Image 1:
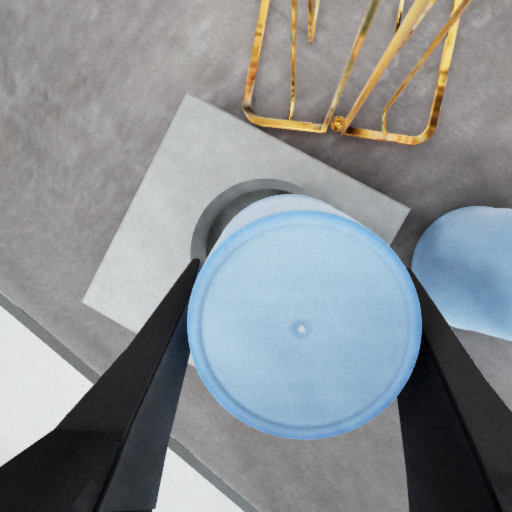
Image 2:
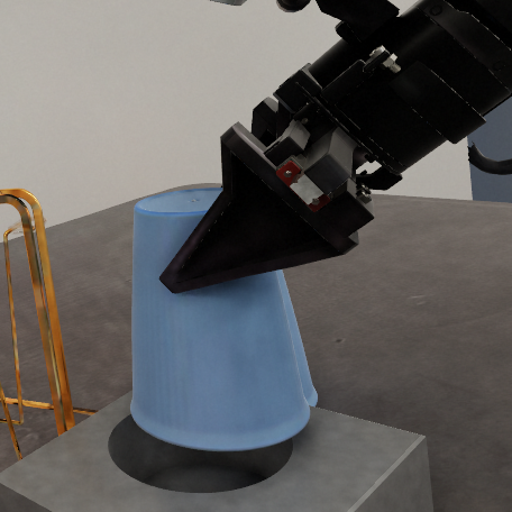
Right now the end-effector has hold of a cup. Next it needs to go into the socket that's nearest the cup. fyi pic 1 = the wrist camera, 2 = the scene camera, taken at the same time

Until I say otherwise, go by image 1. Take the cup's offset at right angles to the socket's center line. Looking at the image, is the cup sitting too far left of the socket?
No
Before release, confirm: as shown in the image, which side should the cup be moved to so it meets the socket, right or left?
Left
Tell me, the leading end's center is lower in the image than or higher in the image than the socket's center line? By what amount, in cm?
Lower, 0.95 cm
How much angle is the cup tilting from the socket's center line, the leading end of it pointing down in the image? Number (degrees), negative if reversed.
-2
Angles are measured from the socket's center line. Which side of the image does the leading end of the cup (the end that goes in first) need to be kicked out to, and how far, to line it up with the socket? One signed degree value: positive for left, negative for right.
-2°
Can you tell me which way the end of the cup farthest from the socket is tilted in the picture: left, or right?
Right
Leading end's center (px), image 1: (288, 272)
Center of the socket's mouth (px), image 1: (264, 254)
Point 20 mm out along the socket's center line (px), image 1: (261, 256)
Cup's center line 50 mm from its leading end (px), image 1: (292, 288)
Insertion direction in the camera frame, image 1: [0.09, -0.04, 1.00]
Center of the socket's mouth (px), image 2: (196, 440)
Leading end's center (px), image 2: (216, 408)
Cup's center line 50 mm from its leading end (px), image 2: (206, 313)
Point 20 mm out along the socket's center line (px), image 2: (190, 402)
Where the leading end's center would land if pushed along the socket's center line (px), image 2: (219, 426)
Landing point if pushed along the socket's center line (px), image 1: (288, 271)
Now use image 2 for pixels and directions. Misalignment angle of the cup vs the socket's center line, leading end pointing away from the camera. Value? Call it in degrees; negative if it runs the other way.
-1
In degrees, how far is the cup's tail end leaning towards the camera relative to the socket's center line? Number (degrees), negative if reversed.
-1
